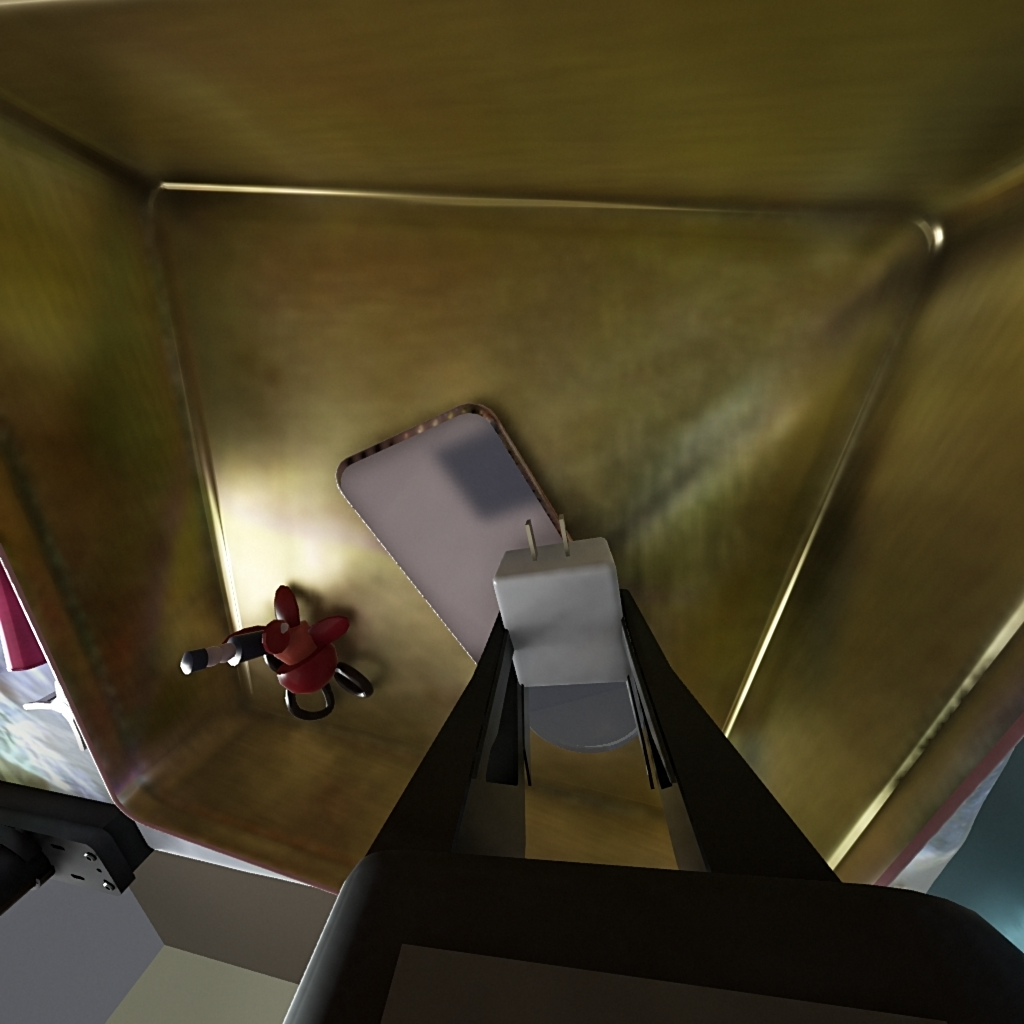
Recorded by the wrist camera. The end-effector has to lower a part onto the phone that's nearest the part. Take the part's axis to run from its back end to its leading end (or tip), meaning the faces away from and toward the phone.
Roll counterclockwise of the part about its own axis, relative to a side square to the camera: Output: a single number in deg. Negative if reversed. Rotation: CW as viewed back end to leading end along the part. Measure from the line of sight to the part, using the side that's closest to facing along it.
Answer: 10
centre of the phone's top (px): (490, 577)
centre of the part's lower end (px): (562, 594)
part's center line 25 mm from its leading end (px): (562, 632)
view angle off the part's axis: 31 degrees
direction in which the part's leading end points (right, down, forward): [0.15, -0.29, 0.95]
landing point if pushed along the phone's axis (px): (562, 591)
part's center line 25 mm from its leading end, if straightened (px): (561, 632)
